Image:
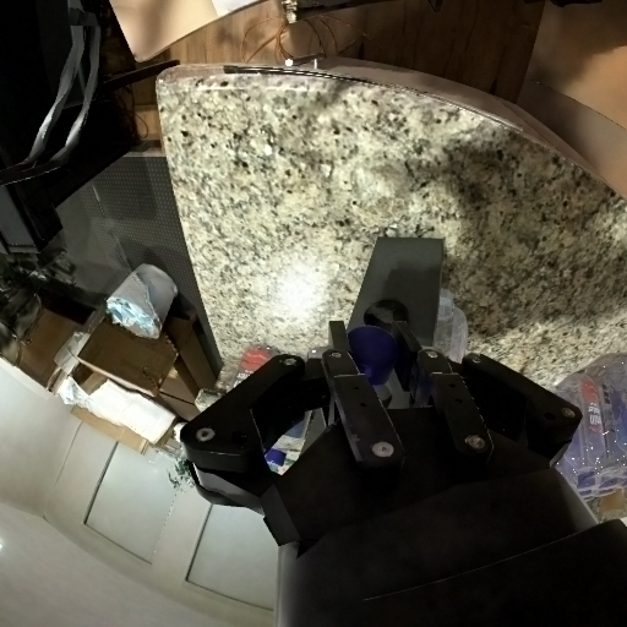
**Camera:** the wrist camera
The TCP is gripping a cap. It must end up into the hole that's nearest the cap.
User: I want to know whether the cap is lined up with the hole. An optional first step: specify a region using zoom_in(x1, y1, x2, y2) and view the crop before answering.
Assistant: zoom_in(300, 300, 430, 430)
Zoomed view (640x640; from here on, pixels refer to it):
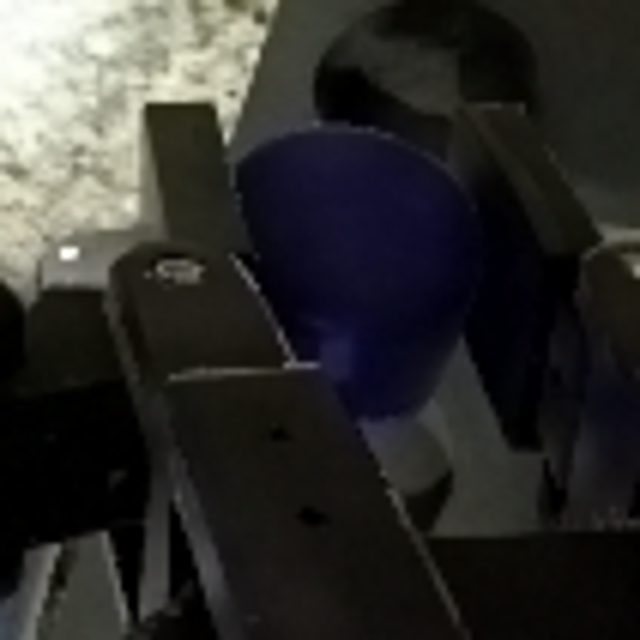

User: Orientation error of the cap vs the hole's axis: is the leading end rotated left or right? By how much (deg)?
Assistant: left, 18.3°

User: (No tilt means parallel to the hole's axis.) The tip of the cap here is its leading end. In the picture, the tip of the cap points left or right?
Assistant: left
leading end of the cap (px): (321, 333)
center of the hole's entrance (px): (318, 467)
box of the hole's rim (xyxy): [186, 352, 454, 592]
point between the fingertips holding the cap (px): (325, 193)
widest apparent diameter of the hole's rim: 271 px
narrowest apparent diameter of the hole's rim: 235 px
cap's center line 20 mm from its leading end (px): (353, 214)
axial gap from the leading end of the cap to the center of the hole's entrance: 31.1 mm
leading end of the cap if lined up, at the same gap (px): (281, 343)
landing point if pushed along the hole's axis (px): (353, 459)
